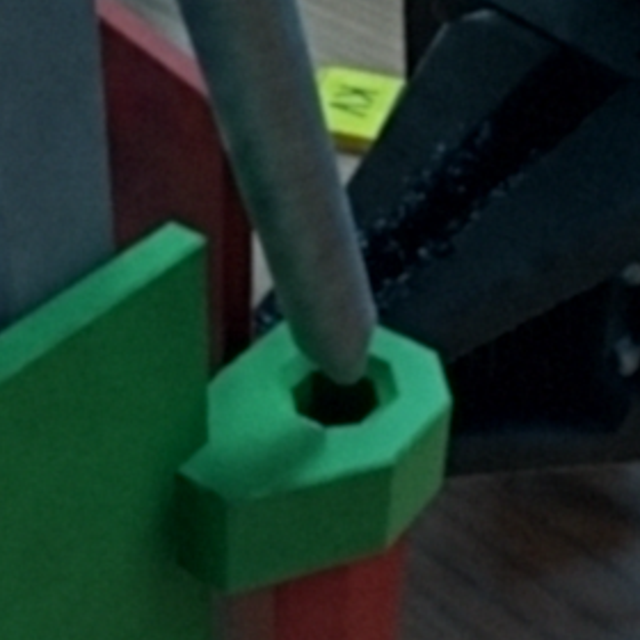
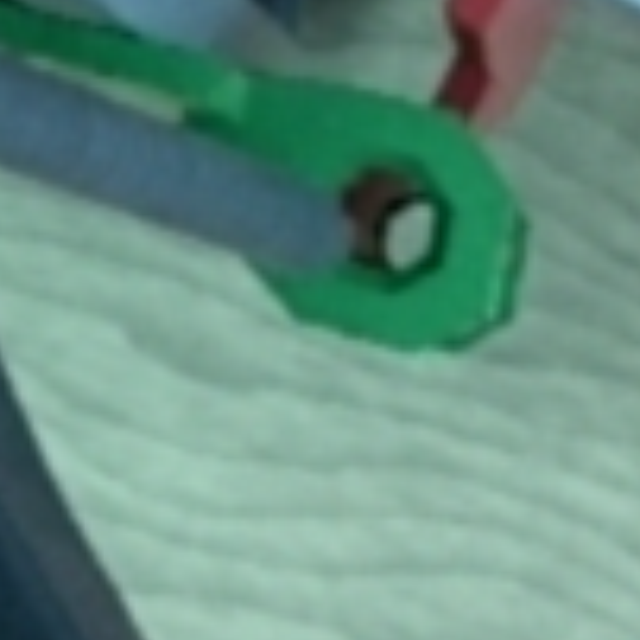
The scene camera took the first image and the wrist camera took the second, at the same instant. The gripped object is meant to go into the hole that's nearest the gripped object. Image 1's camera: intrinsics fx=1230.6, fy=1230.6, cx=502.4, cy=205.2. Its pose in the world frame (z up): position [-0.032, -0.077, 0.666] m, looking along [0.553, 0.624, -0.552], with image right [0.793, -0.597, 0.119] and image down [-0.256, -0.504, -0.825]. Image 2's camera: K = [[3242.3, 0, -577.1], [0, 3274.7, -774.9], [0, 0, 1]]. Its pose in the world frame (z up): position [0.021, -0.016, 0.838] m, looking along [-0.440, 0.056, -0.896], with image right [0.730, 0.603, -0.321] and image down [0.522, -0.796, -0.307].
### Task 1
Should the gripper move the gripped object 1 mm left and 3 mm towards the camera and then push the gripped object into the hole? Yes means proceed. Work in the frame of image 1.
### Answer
No. That move goes the wrong way. Tilt the gripped object's rear end 11.5 degrees right and 14.5 degrees away from the camera, pivoting on its leading end. Shift the gripped object 1 mm left and 3 mm away from the camera. Then push it straight in.
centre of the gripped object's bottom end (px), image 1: [347, 373]
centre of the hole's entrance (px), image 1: [336, 385]
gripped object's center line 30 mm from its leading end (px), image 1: [258, 70]
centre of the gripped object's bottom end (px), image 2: [336, 242]
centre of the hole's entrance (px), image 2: [378, 217]
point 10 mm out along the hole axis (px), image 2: [369, 212]
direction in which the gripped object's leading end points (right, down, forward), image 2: [0.58, 0.37, 0.72]
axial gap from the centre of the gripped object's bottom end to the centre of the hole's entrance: 4 mm
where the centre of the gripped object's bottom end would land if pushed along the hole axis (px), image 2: [340, 243]
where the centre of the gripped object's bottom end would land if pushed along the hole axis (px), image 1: [344, 412]
